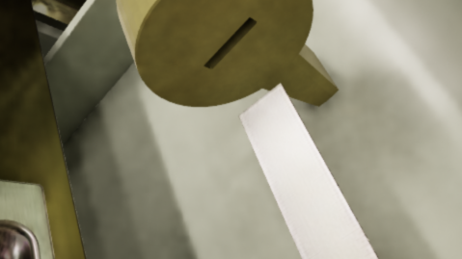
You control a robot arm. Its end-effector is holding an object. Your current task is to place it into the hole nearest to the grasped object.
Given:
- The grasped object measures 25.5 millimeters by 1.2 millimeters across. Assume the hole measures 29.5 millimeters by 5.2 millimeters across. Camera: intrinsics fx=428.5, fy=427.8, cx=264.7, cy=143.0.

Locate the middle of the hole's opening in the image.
x=229, y=44
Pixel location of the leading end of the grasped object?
x=259, y=99
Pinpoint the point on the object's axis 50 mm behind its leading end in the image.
x=303, y=186
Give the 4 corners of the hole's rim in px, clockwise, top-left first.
x=249, y=16, x=257, y=22, x=211, y=69, x=203, y=65
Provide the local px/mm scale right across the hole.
2.4
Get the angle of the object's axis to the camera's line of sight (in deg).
50°
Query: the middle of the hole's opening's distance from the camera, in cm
18.7 cm
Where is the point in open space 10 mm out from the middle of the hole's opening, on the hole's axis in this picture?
x=238, y=60
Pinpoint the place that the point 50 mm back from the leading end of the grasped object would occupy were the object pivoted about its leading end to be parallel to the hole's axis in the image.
x=307, y=189
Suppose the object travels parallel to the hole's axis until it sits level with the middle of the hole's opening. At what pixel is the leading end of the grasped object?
x=248, y=78
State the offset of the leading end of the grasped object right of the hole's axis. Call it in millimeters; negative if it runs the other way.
0
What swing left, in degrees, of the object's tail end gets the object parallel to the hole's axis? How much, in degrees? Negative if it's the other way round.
-1
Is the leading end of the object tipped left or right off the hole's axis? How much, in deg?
right, 1°
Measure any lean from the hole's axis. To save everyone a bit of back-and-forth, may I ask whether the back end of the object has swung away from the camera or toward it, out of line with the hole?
Toward
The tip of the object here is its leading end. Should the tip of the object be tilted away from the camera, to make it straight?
No
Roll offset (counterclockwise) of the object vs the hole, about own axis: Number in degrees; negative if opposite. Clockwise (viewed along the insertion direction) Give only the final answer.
-8
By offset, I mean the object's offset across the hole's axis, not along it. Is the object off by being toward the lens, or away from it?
Away from the lens, 26 mm.
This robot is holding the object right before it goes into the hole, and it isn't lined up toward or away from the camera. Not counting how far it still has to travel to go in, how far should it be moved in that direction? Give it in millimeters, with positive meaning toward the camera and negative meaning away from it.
+26 mm
